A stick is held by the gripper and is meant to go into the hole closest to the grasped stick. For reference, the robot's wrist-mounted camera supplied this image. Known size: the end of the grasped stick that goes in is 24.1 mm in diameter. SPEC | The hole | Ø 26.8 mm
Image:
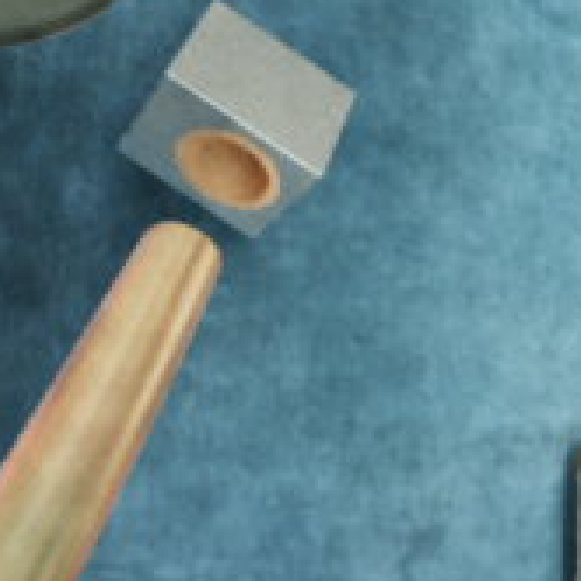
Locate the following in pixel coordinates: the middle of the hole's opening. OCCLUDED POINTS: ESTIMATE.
(226, 170)

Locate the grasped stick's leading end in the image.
(181, 252)

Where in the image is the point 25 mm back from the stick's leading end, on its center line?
(149, 316)

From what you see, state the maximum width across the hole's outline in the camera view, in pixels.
91

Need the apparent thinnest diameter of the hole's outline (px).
55

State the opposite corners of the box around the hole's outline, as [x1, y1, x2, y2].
[185, 137, 269, 201]

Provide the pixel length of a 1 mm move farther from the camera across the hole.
2.1

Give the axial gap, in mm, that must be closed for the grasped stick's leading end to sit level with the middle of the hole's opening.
29 mm

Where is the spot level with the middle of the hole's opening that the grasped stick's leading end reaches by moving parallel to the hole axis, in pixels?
(222, 178)

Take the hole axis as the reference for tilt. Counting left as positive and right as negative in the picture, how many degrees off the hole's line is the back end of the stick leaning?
-2°

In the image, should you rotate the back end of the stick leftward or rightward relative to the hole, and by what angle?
Leftward, 2°

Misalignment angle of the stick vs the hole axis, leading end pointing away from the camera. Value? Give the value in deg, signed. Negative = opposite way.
12

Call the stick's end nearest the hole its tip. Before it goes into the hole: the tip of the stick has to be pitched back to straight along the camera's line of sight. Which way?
Toward the lens

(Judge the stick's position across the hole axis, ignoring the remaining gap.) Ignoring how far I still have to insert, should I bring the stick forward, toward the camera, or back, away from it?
I should bring it forward.

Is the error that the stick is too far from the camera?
Yes
